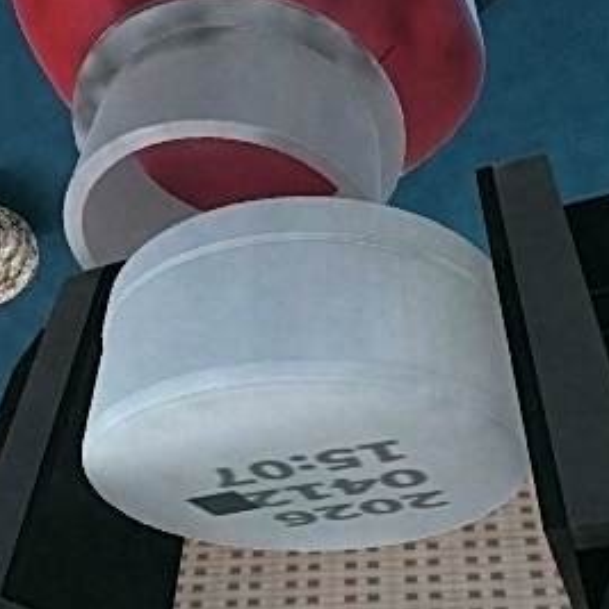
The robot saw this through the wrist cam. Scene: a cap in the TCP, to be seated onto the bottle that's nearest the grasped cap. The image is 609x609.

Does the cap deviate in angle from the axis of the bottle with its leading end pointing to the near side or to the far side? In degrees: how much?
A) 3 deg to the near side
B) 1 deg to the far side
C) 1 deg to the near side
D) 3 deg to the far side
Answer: A
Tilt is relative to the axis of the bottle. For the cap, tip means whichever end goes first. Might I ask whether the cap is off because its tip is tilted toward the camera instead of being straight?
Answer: Yes
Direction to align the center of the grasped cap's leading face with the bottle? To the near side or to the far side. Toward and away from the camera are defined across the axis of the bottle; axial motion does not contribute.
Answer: near side
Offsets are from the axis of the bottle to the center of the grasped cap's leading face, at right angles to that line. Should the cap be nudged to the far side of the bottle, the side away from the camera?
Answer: No
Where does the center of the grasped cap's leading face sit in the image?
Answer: [312, 330]
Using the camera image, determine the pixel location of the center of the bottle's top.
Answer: [226, 250]
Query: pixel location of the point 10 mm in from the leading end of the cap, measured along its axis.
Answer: [311, 418]
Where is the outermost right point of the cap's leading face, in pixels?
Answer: [499, 342]
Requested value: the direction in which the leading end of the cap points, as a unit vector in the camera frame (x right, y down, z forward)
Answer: [-0.02, -0.80, 0.60]
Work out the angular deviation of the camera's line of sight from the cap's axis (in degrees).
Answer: 57
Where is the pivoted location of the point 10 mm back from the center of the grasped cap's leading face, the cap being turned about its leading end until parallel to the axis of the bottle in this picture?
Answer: [307, 415]
